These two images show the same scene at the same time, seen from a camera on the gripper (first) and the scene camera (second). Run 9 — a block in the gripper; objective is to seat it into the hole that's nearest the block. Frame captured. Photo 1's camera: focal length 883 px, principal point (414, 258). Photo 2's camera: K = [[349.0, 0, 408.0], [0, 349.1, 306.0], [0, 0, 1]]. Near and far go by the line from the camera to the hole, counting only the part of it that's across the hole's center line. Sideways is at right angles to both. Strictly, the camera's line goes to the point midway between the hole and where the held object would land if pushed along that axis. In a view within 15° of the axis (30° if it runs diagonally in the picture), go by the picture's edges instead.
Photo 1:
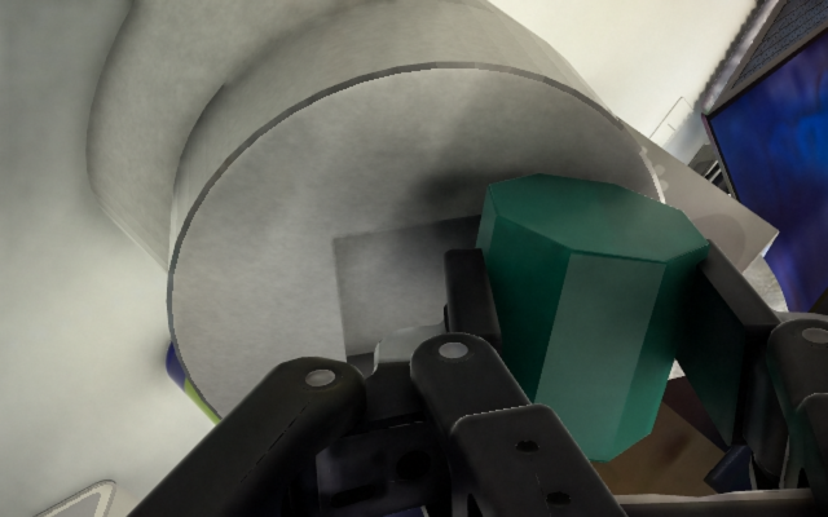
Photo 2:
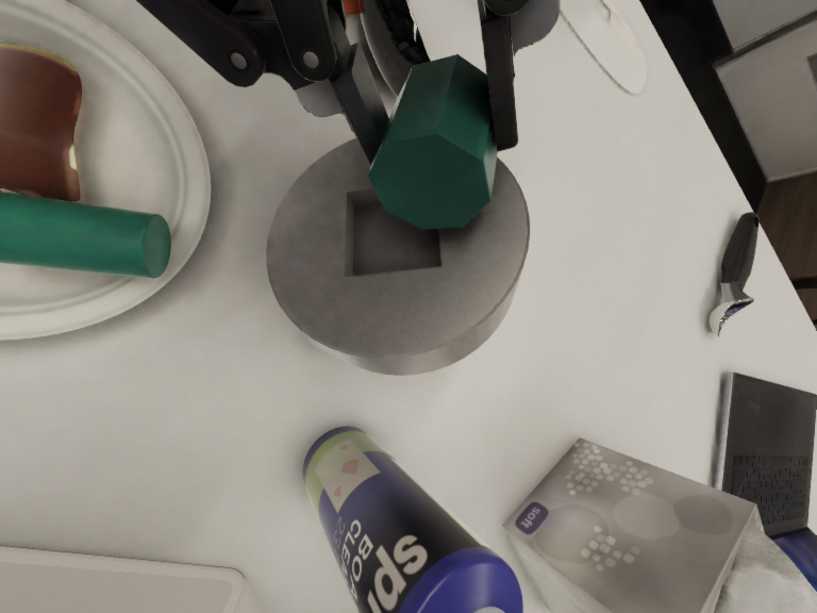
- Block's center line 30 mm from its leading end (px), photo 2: (430, 119)
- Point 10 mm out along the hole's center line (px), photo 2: (385, 211)
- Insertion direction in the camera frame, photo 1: [-0.19, -0.56, 0.80]

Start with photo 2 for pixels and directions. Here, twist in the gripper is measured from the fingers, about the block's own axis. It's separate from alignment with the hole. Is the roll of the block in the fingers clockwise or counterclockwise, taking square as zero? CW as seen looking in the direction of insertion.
Clockwise
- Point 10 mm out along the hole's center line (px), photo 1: (439, 331)

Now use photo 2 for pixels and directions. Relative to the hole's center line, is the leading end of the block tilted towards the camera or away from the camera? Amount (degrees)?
Towards, 12 deg

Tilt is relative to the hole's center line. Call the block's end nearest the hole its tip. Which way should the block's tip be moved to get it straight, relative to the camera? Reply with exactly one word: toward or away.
away
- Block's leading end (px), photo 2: (450, 189)
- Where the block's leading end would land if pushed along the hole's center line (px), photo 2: (451, 200)
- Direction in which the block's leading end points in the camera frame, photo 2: [0.32, 0.50, 0.80]

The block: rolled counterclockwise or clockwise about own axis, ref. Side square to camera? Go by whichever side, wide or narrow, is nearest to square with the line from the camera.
Clockwise

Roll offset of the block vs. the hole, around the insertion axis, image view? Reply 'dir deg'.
cw 13

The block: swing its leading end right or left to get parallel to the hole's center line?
Left

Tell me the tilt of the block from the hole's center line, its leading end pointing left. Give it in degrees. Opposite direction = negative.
-8
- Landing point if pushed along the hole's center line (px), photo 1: (545, 251)
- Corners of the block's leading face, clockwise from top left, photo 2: (436, 159), (480, 152), (467, 227), (418, 230)

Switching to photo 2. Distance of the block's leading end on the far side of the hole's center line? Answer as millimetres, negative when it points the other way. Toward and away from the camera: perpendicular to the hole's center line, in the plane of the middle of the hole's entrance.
6.2
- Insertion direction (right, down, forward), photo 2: [0.16, 0.36, 0.92]
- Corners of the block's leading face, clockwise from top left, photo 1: (530, 171), (621, 183), (576, 355), (492, 345)
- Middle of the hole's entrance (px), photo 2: (390, 226)
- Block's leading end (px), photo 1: (554, 268)
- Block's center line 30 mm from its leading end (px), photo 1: (581, 340)
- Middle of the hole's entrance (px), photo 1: (429, 302)

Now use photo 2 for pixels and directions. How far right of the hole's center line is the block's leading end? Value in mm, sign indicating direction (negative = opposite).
26.6

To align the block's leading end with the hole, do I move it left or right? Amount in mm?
Left, 26.6 mm
